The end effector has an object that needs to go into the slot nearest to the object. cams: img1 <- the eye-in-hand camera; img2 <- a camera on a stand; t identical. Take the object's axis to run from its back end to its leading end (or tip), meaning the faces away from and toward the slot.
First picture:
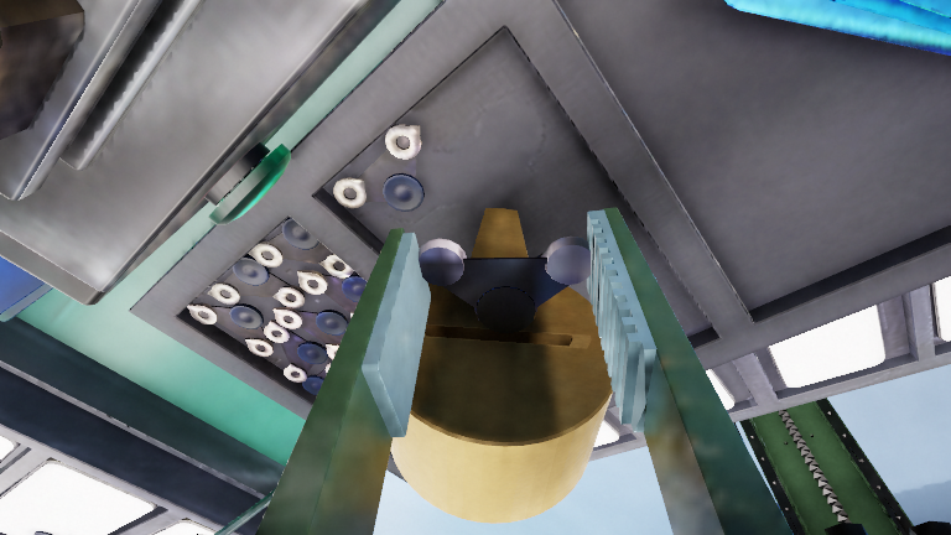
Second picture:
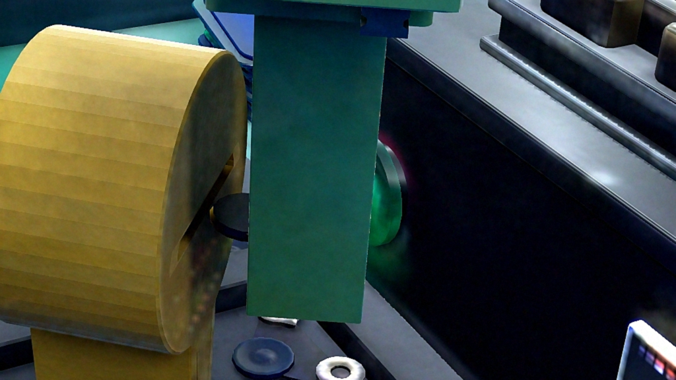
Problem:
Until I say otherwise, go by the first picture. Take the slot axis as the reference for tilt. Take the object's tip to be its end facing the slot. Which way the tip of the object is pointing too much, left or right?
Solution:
It points too much to the right.
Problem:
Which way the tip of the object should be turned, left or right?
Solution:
It should be turned to the left.
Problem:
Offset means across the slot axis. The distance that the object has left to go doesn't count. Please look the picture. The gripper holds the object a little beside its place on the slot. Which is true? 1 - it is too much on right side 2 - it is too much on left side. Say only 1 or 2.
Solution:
1
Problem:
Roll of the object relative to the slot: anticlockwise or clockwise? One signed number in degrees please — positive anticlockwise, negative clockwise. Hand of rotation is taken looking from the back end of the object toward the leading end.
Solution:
0.1
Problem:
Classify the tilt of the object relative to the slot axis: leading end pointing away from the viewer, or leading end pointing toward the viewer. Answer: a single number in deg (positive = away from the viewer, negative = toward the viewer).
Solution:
-4.3
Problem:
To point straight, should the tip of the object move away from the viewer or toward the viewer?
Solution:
away
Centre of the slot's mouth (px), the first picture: (497, 335)
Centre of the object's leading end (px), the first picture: (506, 332)
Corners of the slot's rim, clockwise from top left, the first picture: (424, 324), (571, 335), (573, 346), (421, 335)
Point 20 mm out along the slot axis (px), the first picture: (502, 282)
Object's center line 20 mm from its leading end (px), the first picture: (505, 275)
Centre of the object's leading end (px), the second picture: (209, 209)
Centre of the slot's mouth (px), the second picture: (207, 203)
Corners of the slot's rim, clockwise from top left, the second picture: (234, 150), (233, 166), (177, 262), (177, 244)
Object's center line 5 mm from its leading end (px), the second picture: (231, 213)
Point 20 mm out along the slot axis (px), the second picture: (292, 217)
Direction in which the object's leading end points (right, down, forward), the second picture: [-0.98, -0.19, 0.03]
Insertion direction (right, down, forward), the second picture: [-0.98, -0.16, 0.15]
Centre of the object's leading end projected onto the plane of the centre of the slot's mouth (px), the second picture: (204, 208)
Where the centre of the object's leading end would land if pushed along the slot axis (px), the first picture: (505, 335)
